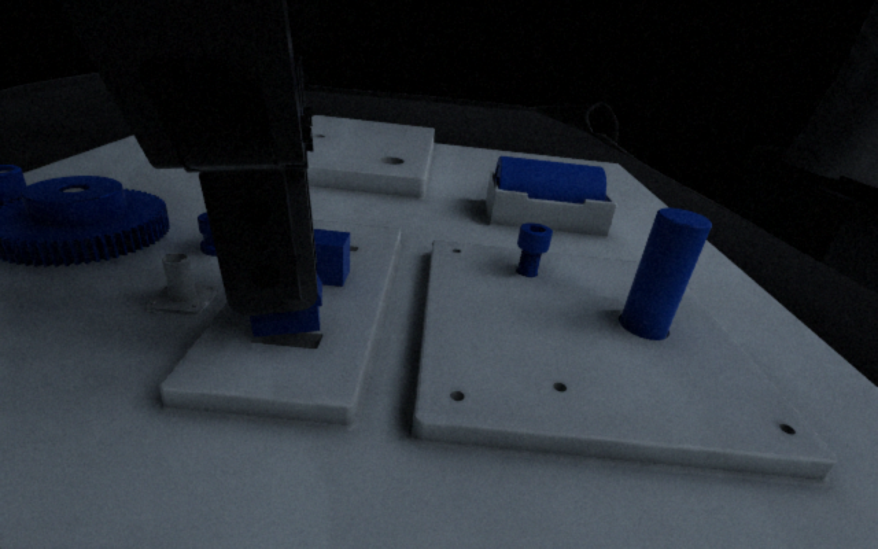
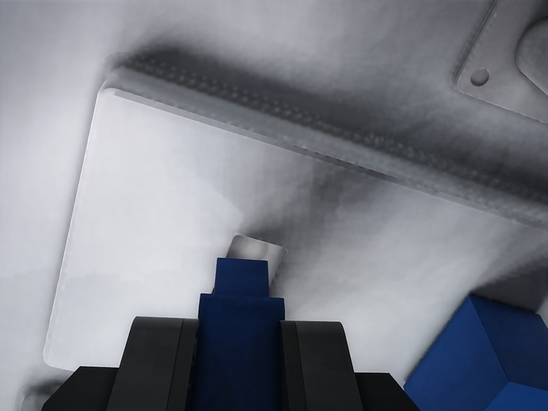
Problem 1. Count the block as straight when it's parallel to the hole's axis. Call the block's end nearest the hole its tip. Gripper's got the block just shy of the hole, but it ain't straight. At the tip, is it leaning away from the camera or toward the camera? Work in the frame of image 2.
Away
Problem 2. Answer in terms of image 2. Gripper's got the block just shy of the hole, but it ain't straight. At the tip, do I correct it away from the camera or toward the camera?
Toward
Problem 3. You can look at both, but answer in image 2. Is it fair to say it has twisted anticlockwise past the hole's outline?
Yes
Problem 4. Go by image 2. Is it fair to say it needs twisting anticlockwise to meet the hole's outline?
No
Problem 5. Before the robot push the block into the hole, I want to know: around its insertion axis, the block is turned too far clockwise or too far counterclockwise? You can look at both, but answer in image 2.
Too far counterclockwise
